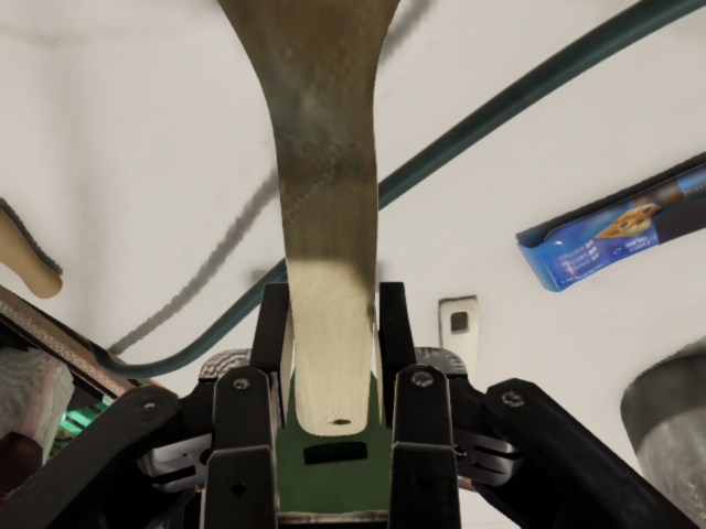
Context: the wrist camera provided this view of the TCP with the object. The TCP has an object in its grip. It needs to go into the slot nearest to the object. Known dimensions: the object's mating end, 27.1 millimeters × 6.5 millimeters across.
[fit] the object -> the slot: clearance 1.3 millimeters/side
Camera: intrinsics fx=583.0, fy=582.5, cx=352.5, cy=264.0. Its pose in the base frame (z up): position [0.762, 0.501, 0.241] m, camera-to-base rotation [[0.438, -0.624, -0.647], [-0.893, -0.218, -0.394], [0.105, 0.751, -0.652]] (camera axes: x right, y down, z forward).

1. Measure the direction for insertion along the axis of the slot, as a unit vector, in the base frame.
[-0.90, -0.43, 0.00]
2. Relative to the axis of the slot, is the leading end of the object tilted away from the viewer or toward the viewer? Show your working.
If it were straight, the object would be seen about 25° from end-on
It's seen about 18° from end-on
Its tail end leans 25 - 18 = 7° toward the viewer, so its leading end points away from the viewer
=> away
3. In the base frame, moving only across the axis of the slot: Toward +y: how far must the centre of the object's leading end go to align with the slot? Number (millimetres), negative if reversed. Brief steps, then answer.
Move to the right ≈ 0.3 mm, along [0.43, -0.90, 0.06]
Move away from the viewer ≈ 0.4 mm, along [0.03, -0.06, -1.00]
y: 0.3 × -0.9 + 0.4 × -0.06 = -0.3 mm
=> -0.3
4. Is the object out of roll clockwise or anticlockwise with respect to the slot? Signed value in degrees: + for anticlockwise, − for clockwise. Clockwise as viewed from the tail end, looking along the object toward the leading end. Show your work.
Across its leading end, its midline runs from (317, 430) to (351, 429)
Matched to the slot, that would run from (317, 431) to (351, 427)
So it's rolled about 5° clockwise
=> -5
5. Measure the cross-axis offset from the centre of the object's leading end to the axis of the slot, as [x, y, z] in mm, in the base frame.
[0.1, -0.3, -0.4]
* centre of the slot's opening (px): (335, 452)
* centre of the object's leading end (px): (334, 429)
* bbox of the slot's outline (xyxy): [303, 441, 368, 464]
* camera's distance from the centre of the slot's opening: 28.4 cm
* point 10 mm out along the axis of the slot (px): (335, 442)
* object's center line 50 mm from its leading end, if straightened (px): (332, 369)
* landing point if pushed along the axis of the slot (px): (334, 452)
